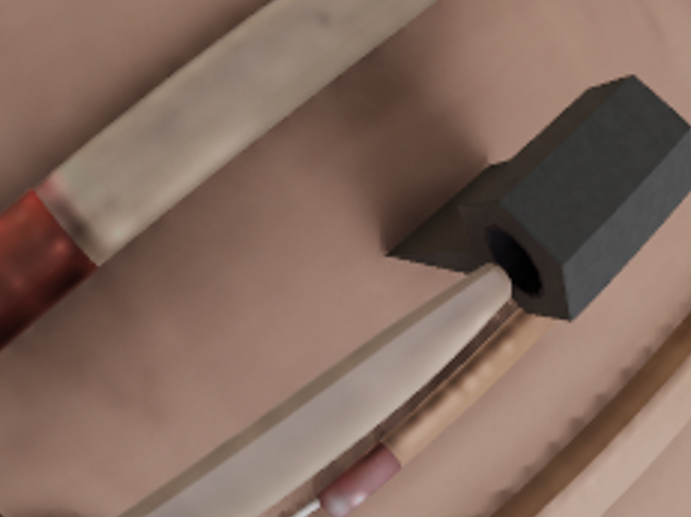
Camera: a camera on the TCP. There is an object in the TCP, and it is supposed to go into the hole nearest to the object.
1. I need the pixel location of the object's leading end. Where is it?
(503, 275)

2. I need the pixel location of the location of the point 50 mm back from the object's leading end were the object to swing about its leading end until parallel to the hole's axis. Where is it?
(284, 465)

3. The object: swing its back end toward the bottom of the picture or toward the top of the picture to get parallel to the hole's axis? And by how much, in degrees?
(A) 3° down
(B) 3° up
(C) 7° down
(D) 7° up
A

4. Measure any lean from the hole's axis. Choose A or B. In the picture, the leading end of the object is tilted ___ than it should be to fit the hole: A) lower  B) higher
A

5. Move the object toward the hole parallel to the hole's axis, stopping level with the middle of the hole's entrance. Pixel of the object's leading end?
(515, 265)

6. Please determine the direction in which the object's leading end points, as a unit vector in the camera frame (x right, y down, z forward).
[0.79, -0.61, -0.09]

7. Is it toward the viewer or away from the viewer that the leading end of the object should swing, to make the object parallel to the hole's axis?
Away

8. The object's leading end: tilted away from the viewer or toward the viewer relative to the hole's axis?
Toward

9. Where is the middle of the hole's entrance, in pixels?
(514, 262)

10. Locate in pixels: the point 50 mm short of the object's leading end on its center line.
(278, 453)

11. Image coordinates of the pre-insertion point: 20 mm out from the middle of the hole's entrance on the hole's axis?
(434, 336)
